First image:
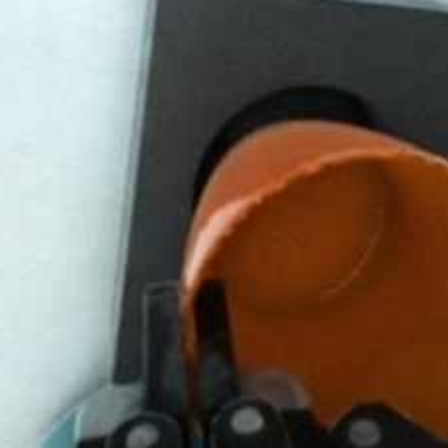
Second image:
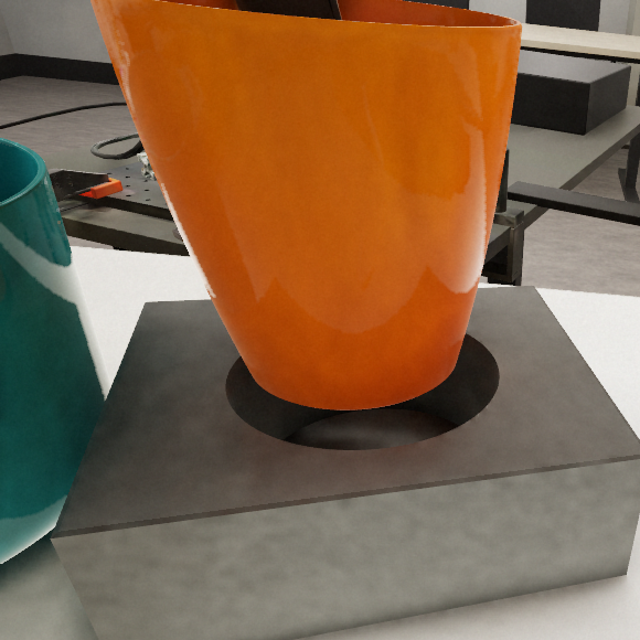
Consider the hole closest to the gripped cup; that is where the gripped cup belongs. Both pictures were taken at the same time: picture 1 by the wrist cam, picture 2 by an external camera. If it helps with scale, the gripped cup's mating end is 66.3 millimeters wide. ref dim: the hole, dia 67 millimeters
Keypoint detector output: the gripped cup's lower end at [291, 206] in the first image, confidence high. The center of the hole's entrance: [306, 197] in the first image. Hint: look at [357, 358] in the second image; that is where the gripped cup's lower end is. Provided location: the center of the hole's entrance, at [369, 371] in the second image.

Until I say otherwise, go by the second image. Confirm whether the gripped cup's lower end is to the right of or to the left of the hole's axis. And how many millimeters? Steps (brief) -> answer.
Leading end at [357, 358], hole at [369, 371]
Gap along the axis ≈ 1.4 mm
Pushed straight in, it lands at [358, 363]
Its miss has a component of 10.4 px to the left
Scale that way ≈ 4.01 px/mm
Offset = 10.4 / 4.01 = 2.6 mm
Answer: 2.6 mm left

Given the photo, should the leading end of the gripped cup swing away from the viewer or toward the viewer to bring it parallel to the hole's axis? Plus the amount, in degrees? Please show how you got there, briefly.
If it were straight, the gripped cup would be seen about 61° from end-on
It's seen about 61° from end-on
Its back end leans 61 - 61 = 0°
Answer: 0 degrees

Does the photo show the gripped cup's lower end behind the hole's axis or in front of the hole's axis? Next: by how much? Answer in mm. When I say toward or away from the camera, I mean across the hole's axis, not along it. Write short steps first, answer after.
The second image: leading end at [357, 358], hole at [369, 371]
The first image: leading end at [291, 206], hole at [306, 197]
Let g be the gap along the axis, d the offset away from the second image's camera, and s the offset to the right in the second image
s ≈ -2.6 mm
In the second image it looks 3.5 mm out along the axis: 0.86 g + 0.51 d = 3.5
In the first image it looks -0.5 mm out along the axis: 0.39 g - 0.63 d - 0.67 s = -0.5
Solving: g = 1.4 mm, d = 4.4 mm
Answer: 4.4 mm behind
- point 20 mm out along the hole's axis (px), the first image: [323, 221]
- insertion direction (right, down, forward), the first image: [-0.24, -0.14, 0.96]
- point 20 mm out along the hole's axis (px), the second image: [363, 299]
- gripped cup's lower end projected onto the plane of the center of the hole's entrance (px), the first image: [290, 205]
